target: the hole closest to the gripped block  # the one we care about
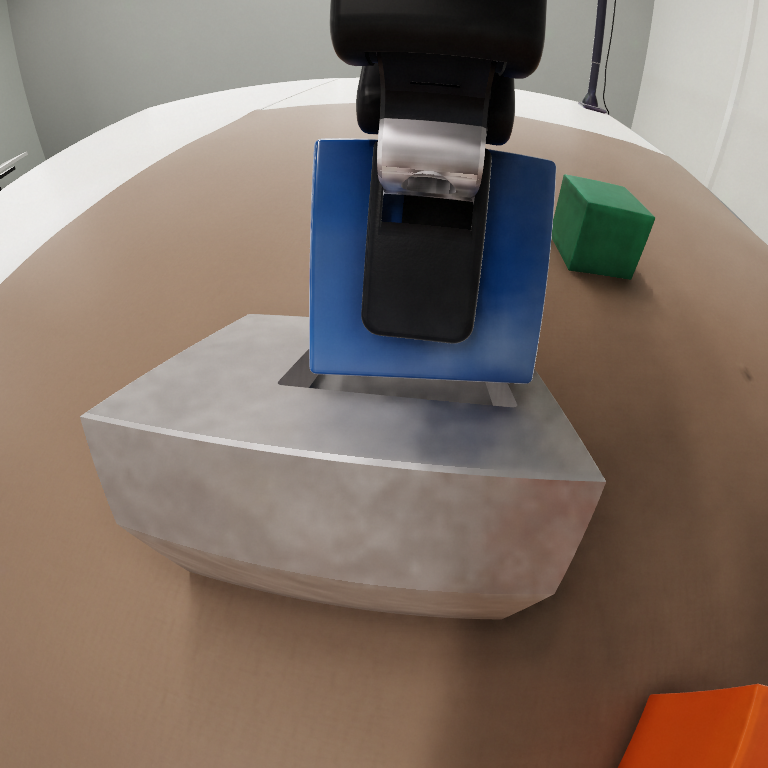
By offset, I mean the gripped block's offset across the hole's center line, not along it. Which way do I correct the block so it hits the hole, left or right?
left
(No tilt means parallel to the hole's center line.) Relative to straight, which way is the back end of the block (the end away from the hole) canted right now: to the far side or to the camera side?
Far side
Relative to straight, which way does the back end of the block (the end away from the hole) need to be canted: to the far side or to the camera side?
Camera side
